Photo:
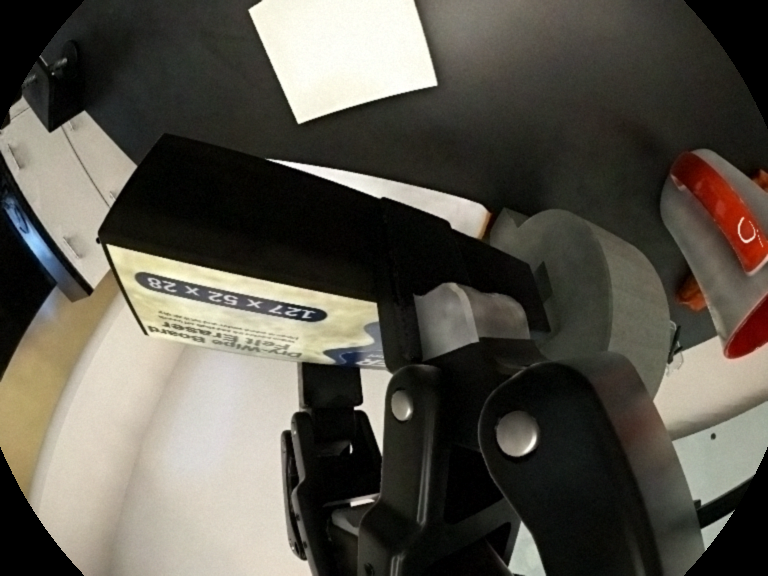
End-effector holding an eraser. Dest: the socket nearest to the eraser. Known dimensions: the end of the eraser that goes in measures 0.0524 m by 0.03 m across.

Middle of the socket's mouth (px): (515, 330)
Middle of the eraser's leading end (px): (491, 323)
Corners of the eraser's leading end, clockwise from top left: (446, 316), (529, 263), (553, 332), (456, 373)
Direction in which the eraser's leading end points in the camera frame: [0.85, 0.20, 0.49]
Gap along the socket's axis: 14 mm
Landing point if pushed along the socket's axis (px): (518, 330)
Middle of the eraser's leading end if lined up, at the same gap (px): (489, 324)

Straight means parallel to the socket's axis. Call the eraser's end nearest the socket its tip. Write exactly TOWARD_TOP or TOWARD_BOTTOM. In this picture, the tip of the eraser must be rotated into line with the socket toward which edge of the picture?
TOWARD_BOTTOM

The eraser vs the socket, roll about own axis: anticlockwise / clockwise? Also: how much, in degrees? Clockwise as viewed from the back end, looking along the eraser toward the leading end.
Clockwise, 5 degrees

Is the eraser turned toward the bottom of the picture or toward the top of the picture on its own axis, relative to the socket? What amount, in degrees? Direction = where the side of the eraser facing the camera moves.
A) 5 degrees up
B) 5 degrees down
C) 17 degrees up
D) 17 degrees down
B

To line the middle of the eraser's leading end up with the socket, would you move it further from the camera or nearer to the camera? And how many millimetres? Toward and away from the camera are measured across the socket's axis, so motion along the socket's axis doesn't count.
Further, 3 mm

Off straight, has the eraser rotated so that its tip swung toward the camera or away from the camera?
Away from the camera

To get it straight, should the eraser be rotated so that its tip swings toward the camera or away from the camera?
Toward the camera

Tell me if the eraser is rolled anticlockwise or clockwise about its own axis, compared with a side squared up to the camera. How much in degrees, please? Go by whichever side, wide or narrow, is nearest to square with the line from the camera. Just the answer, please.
Anticlockwise, 32 degrees
